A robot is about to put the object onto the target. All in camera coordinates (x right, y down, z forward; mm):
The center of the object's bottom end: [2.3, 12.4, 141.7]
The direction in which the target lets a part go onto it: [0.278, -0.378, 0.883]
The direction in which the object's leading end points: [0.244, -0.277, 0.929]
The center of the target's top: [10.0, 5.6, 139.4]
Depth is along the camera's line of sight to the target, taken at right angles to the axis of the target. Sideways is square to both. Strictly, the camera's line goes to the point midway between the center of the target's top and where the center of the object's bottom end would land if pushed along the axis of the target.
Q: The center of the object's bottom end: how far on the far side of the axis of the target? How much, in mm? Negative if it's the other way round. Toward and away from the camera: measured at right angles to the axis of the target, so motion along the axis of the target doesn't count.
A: 9.5
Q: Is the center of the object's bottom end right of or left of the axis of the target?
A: Left
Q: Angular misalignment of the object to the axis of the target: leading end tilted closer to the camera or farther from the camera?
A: Farther
